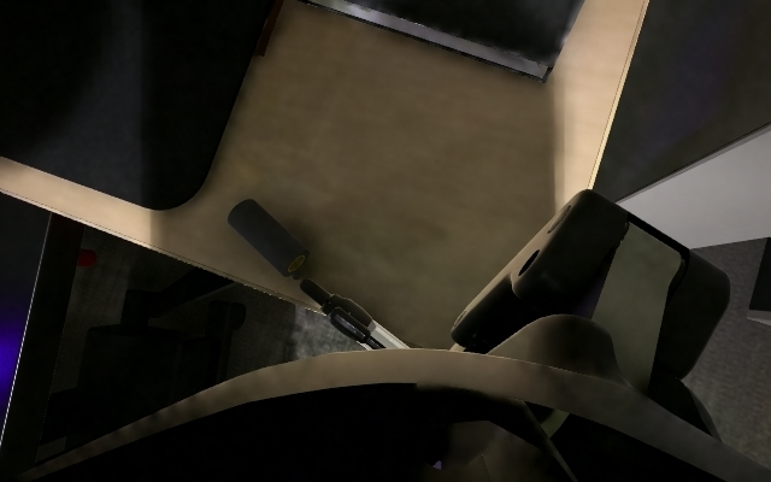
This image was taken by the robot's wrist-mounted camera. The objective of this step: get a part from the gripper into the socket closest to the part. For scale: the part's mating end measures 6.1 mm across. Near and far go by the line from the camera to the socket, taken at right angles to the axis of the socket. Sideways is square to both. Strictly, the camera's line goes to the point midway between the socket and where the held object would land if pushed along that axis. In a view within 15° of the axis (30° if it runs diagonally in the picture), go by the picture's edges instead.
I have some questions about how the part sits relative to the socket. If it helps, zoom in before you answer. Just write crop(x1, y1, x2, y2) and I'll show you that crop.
crop(230, 240, 360, 370)
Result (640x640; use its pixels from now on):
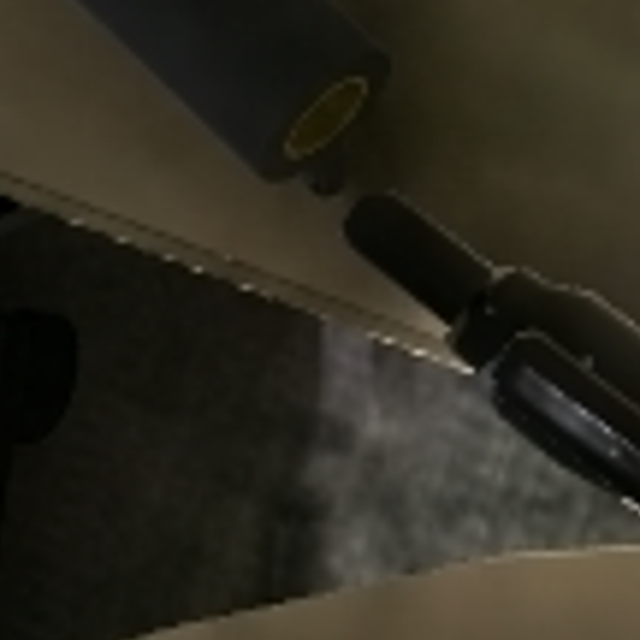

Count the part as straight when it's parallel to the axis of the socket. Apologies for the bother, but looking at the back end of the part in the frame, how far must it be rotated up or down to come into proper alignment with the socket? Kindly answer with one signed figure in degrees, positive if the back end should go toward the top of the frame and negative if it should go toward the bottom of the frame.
-6°

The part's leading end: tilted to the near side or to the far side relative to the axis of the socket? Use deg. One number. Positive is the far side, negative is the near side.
-6
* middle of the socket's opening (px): (326, 117)
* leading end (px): (356, 208)
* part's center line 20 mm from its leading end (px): (541, 351)
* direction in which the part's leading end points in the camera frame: [-0.80, -0.59, 0.08]
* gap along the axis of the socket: 0.84 cm
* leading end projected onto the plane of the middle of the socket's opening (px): (288, 143)
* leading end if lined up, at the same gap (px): (393, 180)
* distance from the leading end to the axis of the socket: 0.44 cm
